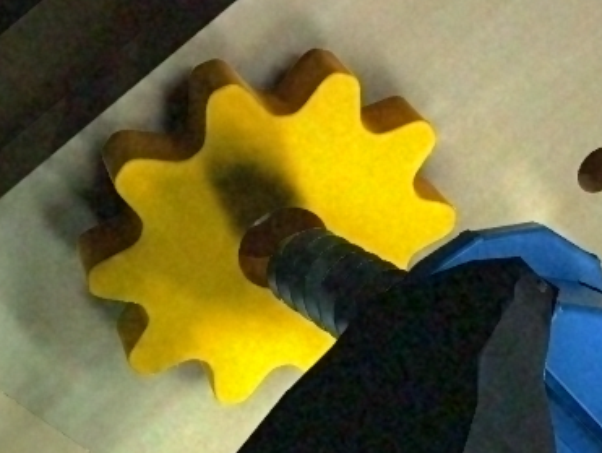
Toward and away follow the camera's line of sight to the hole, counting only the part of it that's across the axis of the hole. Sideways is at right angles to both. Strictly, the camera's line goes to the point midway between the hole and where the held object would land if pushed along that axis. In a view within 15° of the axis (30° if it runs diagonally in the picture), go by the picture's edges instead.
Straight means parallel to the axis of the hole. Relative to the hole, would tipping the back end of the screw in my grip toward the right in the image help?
No

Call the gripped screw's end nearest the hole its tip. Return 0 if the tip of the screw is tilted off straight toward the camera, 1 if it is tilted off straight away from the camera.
1

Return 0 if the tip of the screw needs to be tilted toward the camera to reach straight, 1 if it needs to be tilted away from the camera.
0

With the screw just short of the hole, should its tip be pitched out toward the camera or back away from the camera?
Out toward the camera
